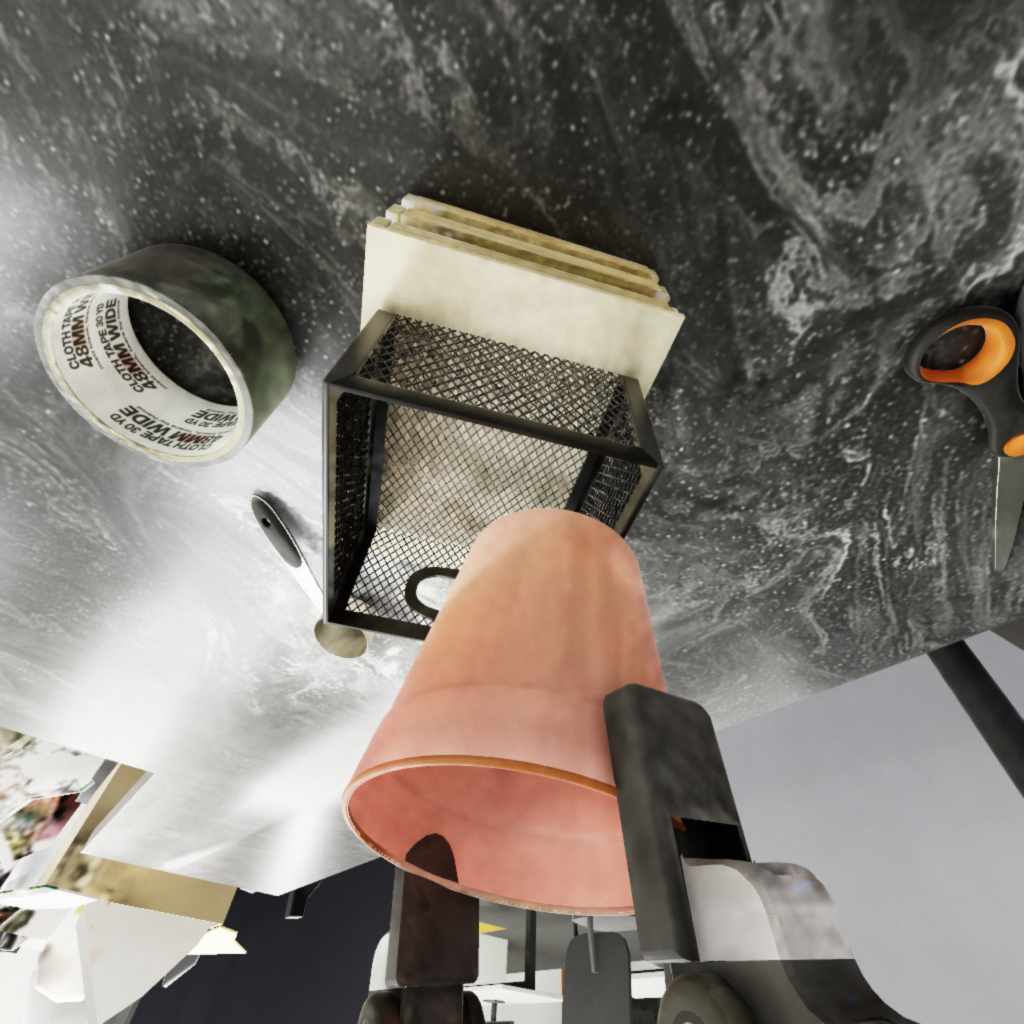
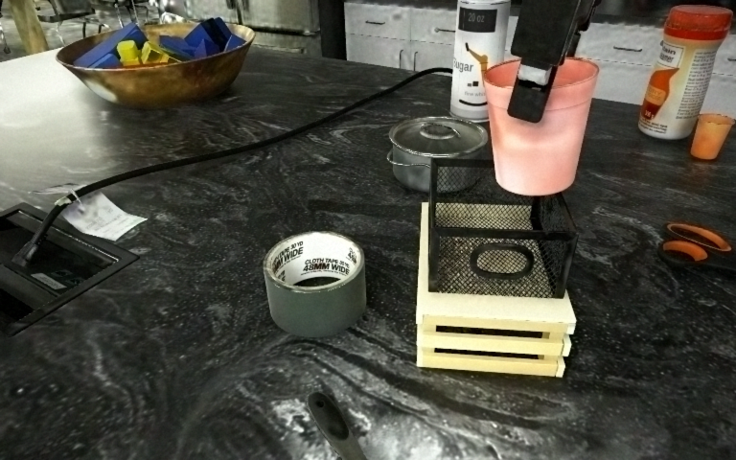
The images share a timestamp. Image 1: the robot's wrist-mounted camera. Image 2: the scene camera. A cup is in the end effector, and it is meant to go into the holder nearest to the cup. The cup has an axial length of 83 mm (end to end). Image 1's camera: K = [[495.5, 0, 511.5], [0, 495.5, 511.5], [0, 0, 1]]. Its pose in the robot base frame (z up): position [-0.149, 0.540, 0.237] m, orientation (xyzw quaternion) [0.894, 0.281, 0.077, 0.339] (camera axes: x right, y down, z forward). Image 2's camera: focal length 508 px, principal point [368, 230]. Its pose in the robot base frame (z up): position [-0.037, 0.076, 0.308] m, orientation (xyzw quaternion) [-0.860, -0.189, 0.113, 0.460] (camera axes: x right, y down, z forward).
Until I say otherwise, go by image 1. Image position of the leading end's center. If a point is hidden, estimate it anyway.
[552, 571]

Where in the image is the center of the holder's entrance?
[464, 557]

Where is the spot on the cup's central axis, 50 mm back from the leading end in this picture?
[534, 708]

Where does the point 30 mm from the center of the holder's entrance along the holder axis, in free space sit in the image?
[452, 629]

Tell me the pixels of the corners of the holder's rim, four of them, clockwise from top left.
[328, 386], [657, 467], [549, 664], [327, 622]

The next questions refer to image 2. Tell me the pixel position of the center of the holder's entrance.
[495, 190]

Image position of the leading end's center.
[534, 179]

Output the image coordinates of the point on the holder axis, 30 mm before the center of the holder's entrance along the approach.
[500, 154]

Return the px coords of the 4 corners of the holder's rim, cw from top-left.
[432, 158], [545, 161], [576, 231], [433, 226]

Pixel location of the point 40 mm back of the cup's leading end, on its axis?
[536, 130]

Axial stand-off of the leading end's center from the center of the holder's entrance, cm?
0.6 cm

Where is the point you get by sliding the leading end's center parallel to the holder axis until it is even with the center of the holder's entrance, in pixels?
[533, 186]

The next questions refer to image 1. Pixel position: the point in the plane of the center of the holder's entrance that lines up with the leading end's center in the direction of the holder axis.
[552, 559]

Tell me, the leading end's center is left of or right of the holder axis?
Right

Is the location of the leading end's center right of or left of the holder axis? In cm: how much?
Right, 3.0 cm

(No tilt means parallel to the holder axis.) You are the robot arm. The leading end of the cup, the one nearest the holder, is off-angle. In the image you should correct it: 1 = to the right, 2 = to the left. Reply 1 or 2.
2

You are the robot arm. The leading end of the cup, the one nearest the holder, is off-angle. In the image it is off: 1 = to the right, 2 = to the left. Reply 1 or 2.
1

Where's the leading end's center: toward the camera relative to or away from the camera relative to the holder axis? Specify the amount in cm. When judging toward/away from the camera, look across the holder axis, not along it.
Toward, 0.3 cm

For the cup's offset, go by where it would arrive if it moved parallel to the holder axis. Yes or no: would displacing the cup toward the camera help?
No

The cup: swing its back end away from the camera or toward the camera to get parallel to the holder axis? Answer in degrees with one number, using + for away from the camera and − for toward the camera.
2

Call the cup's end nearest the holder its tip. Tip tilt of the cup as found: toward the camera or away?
As found, the tip is tilted 2° away from the camera.
